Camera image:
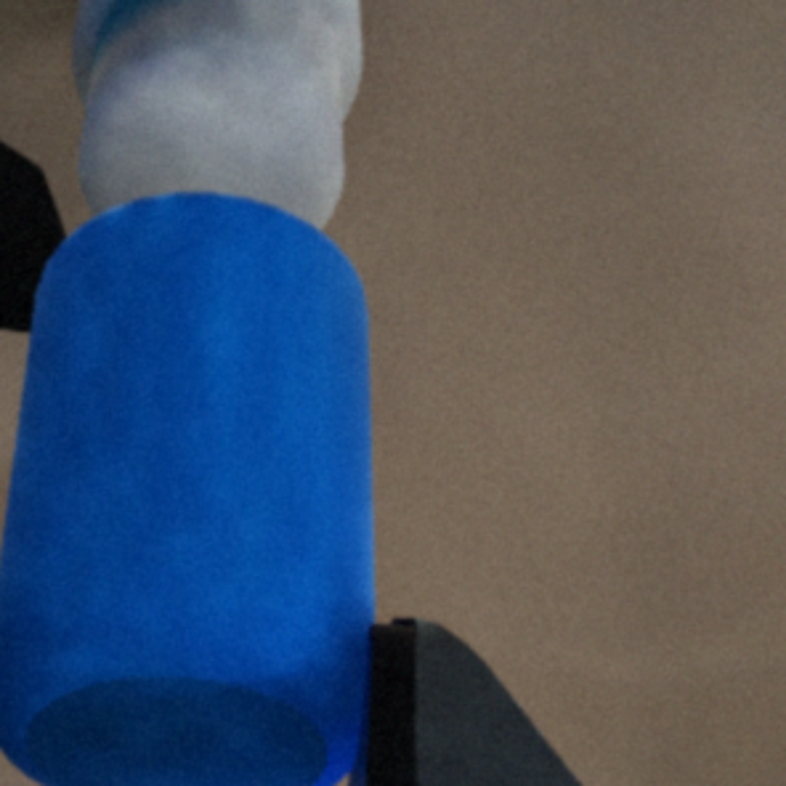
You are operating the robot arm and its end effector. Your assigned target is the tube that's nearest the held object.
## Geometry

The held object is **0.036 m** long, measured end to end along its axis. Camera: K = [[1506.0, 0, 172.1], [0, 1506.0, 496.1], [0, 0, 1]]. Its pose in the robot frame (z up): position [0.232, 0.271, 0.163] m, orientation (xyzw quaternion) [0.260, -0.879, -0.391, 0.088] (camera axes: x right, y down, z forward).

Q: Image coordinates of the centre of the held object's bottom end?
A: (201, 317)
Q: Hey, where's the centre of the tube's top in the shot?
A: (209, 180)
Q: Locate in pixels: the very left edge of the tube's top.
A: (75, 173)
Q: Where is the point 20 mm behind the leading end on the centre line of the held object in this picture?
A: (188, 535)
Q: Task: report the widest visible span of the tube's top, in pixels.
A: 268
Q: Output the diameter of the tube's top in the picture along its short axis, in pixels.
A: 223
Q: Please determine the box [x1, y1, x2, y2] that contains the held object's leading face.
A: [35, 190, 368, 423]
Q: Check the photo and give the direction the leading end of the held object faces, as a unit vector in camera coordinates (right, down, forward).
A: [0.05, -0.80, 0.60]
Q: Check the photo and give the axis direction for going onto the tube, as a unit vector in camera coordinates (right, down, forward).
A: [0.05, -0.73, 0.68]
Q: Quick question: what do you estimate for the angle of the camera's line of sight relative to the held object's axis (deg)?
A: 46.1
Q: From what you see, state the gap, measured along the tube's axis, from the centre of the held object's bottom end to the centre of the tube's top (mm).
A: 16.8
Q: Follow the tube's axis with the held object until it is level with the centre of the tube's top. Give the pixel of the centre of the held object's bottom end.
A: (208, 183)
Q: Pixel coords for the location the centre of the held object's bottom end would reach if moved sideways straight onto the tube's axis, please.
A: (202, 313)
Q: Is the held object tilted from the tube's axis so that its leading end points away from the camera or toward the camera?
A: Toward
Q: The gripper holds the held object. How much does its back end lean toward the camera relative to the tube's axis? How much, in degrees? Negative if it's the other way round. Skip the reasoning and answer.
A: -5.7
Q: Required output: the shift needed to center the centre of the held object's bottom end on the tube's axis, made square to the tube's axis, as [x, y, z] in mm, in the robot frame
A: [0.1, -0.4, 0.0]
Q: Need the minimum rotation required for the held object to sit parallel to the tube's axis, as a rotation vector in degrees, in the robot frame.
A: [5, 3, 0]
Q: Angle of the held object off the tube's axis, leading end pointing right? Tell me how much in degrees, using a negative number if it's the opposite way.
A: 0.1
